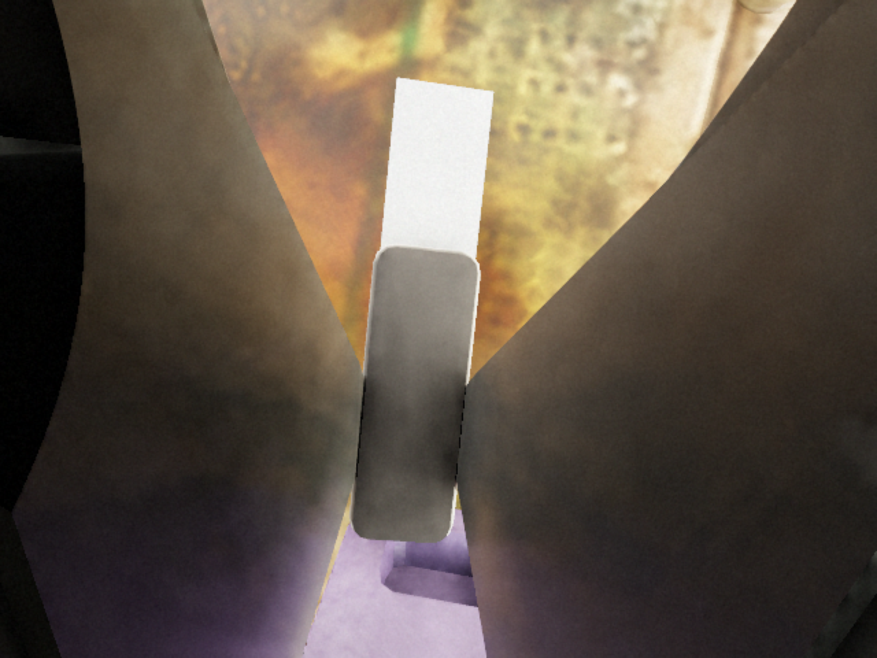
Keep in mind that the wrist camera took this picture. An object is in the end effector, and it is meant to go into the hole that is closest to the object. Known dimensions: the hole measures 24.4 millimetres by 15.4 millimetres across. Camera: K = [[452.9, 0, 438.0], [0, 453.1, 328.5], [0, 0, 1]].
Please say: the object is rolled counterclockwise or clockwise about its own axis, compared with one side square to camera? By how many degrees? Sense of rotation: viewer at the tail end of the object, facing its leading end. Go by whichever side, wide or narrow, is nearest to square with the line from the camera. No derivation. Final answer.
3 degrees counterclockwise
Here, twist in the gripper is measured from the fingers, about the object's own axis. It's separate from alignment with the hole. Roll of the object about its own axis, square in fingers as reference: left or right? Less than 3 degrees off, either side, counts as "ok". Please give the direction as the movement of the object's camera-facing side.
ok
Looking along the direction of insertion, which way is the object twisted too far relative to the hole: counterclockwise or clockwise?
counterclockwise
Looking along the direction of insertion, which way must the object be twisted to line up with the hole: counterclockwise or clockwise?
clockwise
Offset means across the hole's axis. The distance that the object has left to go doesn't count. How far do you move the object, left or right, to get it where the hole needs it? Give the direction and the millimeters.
9.0 mm right
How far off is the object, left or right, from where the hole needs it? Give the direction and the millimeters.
9.0 mm left
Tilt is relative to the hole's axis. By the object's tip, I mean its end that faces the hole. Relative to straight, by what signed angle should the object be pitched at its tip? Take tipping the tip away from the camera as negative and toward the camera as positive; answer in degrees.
-25°
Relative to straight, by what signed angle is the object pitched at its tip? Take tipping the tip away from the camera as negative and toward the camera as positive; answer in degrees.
+25°
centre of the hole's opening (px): [441, 562]
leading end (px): [399, 533]
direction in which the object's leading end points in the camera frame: [-0.10, 0.99, 0.06]
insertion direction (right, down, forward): [-0.09, 0.87, 0.48]
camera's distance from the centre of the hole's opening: 10.6 cm
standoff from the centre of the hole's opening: 8.4 mm
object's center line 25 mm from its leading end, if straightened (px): [406, 437]
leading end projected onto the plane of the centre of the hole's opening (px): [397, 560]
